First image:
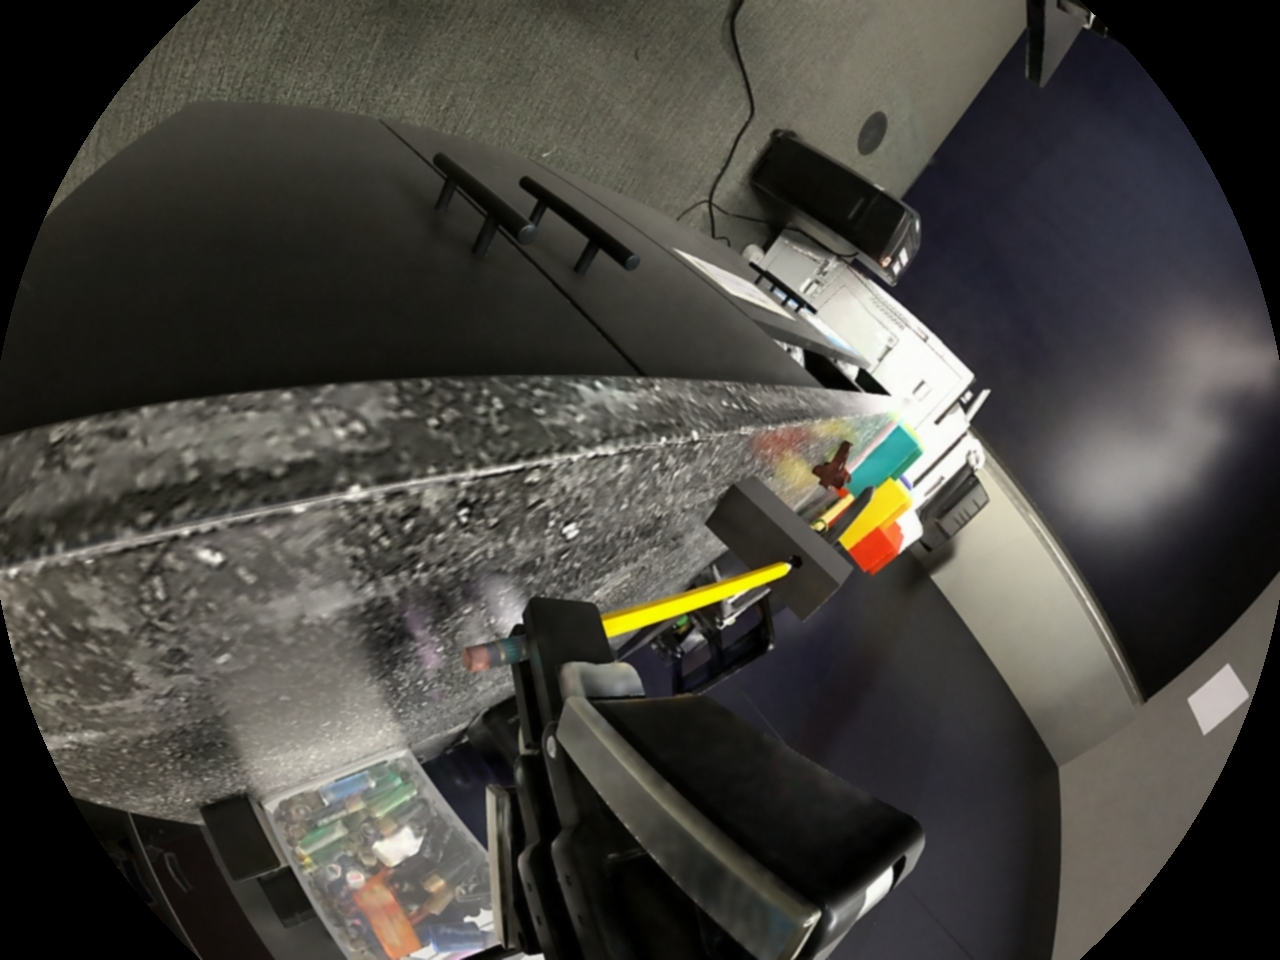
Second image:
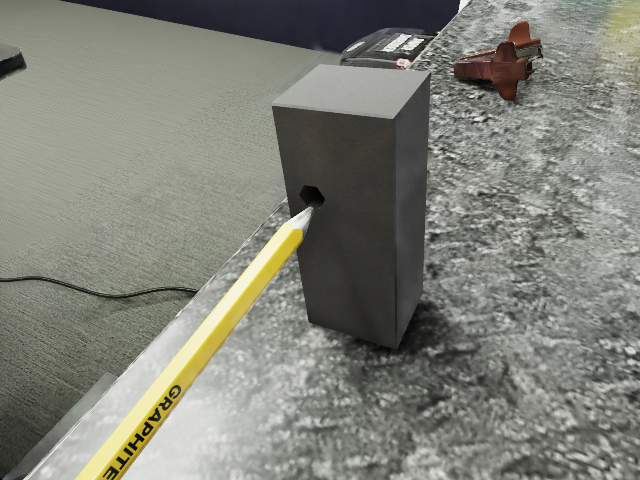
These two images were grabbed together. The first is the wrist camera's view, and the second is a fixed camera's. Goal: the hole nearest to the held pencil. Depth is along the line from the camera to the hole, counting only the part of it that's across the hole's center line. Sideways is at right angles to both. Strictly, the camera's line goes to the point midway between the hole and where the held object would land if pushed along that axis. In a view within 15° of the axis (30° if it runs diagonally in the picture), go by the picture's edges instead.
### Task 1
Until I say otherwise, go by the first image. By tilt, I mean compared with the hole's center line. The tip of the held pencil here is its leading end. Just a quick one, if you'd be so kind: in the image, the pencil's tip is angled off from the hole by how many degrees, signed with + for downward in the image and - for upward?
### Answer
+9.3°

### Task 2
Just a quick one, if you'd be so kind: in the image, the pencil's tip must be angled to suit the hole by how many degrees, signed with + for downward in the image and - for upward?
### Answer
-9.3°

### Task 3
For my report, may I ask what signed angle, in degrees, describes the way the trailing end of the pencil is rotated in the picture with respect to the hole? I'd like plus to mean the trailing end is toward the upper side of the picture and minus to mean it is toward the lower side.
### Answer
+9.3°

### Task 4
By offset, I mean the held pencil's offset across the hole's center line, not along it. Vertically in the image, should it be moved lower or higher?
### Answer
Higher

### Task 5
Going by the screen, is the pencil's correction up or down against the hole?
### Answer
The correction is up on the screen.

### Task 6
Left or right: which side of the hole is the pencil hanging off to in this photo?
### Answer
left

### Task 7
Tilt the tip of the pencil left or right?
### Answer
Left

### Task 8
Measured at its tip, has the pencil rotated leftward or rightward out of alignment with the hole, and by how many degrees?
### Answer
Rightward, 4.3°
